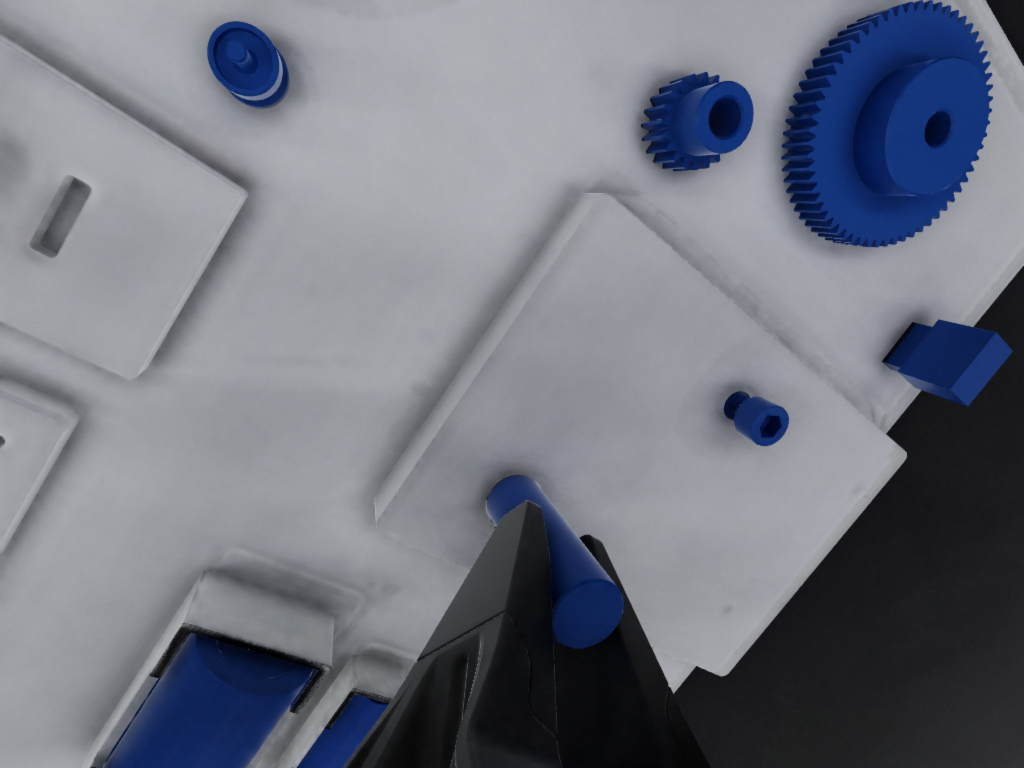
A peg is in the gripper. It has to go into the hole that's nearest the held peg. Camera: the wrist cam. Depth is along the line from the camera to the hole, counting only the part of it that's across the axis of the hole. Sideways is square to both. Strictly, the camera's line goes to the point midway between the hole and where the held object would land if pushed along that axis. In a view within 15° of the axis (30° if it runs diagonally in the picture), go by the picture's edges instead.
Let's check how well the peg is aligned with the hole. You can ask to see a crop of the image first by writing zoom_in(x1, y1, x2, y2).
zoom_in(390, 390, 690, 690)
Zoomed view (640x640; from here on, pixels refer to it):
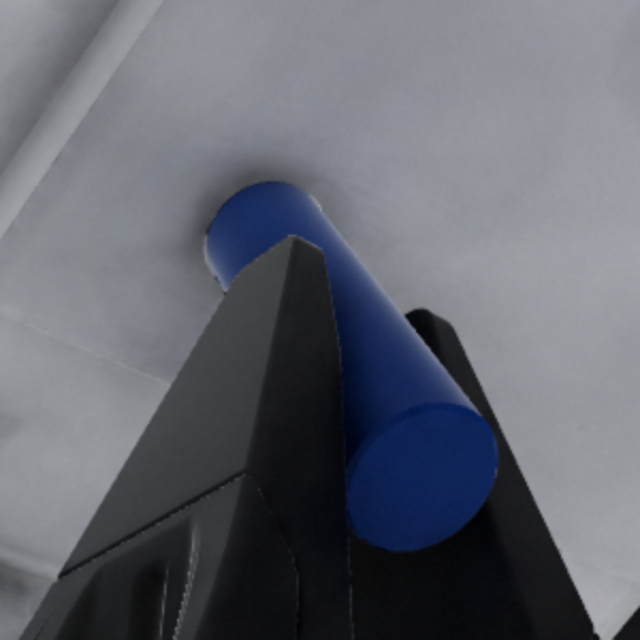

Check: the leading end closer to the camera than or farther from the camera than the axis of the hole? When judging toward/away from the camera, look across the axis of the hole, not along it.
closer

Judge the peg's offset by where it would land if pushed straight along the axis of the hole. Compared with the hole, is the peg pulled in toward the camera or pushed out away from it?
Pulled in

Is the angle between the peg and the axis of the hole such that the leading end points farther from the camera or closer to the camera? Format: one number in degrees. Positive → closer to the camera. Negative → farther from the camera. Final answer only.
-3

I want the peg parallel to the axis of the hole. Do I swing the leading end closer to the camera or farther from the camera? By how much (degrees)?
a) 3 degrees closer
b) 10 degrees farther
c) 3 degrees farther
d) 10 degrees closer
a

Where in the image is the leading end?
(264, 235)

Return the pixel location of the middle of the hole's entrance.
(266, 240)

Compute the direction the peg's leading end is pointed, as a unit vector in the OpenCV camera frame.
[-0.29, -0.26, 0.92]

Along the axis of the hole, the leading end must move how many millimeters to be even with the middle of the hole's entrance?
3 mm

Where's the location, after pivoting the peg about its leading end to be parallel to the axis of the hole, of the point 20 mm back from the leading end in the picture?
(310, 327)
